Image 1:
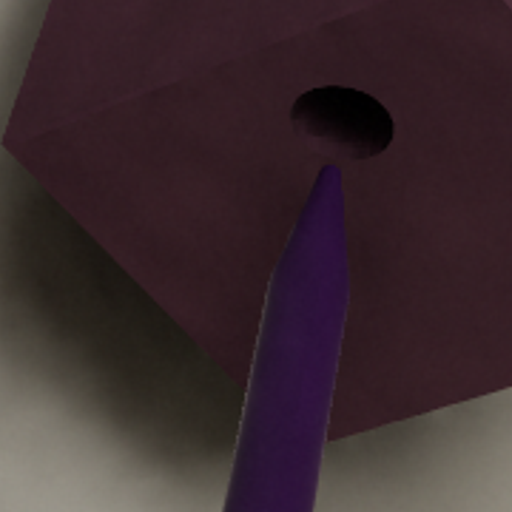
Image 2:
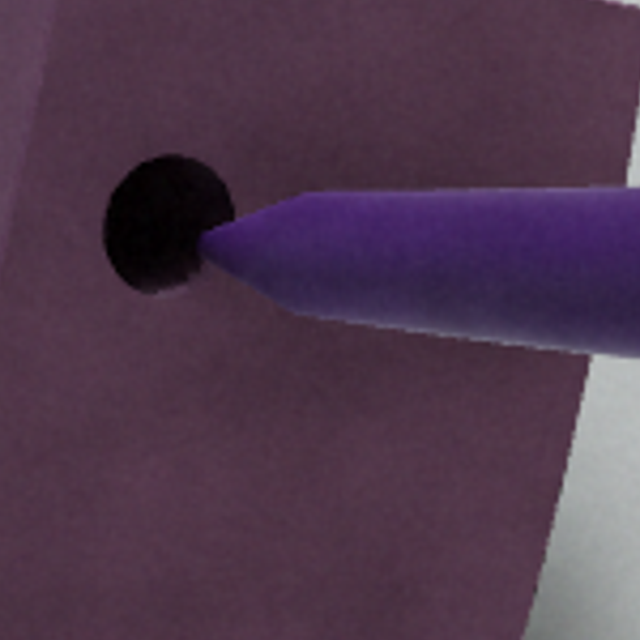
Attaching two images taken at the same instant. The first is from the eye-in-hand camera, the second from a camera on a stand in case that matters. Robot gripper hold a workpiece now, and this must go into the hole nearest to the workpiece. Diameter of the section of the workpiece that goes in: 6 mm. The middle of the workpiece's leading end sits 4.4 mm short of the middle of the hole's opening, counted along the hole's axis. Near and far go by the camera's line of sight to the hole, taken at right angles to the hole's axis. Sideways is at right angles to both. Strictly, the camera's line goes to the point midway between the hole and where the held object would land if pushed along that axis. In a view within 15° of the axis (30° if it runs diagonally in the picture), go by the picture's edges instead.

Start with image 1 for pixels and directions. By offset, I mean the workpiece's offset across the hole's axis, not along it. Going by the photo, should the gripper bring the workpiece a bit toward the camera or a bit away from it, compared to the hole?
A bit toward the camera, 1 mm.
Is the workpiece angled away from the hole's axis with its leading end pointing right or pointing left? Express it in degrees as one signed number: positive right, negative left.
-2
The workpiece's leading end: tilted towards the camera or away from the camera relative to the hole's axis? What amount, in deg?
6° away
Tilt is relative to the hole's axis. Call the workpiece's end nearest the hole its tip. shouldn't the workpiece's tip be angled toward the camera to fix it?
yes
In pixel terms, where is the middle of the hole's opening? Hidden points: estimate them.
(341, 123)
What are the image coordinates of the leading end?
(331, 170)
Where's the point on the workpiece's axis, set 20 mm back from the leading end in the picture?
(296, 359)
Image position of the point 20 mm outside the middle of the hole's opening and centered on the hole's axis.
(296, 323)
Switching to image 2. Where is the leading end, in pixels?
(208, 245)
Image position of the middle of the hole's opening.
(170, 226)
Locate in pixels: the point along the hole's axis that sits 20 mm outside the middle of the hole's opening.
(345, 278)
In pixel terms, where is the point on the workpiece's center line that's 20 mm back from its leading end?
(386, 258)
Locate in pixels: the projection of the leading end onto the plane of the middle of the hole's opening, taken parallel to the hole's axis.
(175, 235)
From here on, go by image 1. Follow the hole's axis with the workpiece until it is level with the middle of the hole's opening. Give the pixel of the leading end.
(340, 129)
